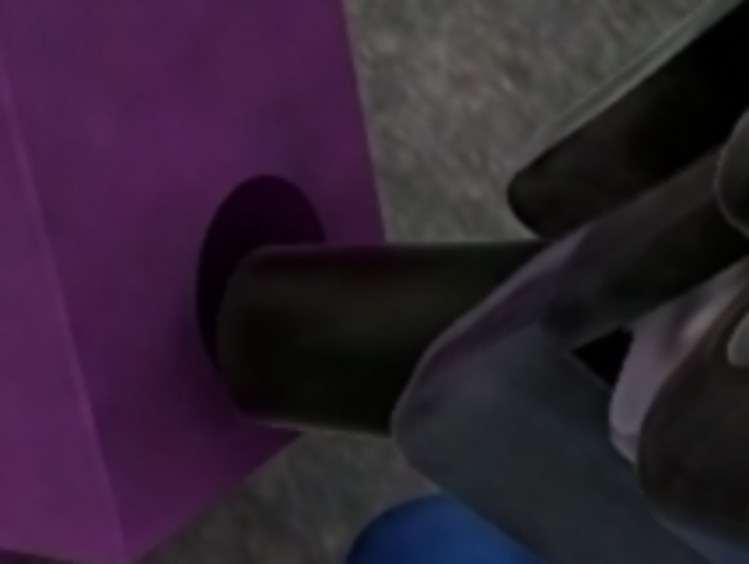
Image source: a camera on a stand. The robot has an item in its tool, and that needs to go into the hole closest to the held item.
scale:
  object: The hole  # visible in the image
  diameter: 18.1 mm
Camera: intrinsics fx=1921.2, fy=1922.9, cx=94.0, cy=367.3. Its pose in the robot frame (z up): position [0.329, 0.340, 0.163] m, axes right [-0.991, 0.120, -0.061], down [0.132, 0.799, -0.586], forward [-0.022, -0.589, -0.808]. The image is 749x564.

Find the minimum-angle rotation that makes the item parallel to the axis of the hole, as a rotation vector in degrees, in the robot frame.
[0, 2, -3]
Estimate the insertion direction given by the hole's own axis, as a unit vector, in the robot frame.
[0.71, -0.54, -0.45]
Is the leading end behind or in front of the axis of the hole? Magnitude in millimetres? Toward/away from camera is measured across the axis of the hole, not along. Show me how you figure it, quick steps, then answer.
Leading end at (265, 335), hole at (265, 285)
Gap along the axis ≈ 2.3 mm
Pushed straight in, it lands at (243, 333)
Its miss has a component of 19.7 px toward the viewer
Scale that way ≈ 7.5 px/mm
Offset = 19.7 / 7.5 = 2.6 mm
=> 2.6 mm in front
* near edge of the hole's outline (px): (196, 280)
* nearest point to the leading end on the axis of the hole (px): (288, 287)
